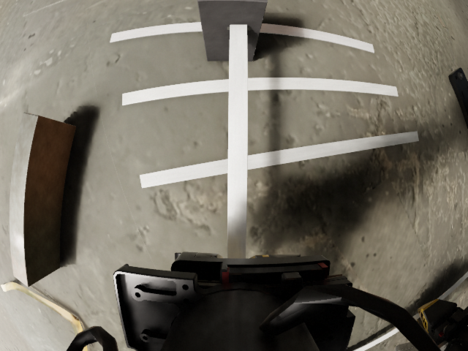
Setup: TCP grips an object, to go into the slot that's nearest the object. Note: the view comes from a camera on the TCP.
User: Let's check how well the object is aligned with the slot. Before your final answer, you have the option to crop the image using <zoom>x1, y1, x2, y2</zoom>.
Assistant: <zoom>180, 0, 280, 100</zoom>
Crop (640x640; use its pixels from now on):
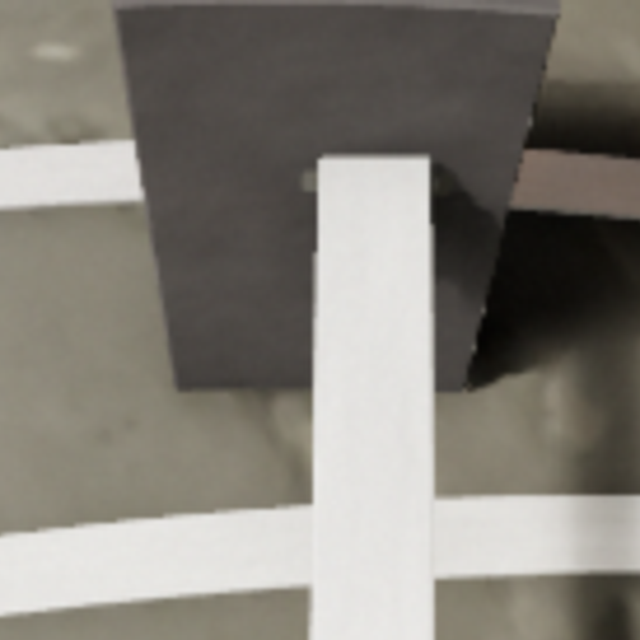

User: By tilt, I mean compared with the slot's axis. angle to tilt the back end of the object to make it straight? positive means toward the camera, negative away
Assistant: +3°

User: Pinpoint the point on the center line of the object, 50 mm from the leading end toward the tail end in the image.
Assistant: (373,503)

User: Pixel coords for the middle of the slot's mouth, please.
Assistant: (377,182)

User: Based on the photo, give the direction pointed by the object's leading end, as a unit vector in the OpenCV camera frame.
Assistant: [0.01, -1.00, -0.08]

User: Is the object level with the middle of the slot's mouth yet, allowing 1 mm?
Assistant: yes

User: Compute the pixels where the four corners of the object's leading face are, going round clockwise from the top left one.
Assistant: (318,158), (430,157), (430,165), (319,165)

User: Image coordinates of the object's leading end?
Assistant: (374,161)

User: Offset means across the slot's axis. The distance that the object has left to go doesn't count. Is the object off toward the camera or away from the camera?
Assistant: toward the camera

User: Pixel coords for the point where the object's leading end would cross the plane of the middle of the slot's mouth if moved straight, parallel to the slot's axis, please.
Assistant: (374,157)

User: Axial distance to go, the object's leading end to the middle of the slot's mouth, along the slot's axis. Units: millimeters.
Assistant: 0.6 mm

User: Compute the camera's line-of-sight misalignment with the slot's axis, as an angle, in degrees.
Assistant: 53 degrees

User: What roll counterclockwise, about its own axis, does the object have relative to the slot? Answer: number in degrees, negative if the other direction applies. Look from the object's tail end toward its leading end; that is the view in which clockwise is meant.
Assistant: 4
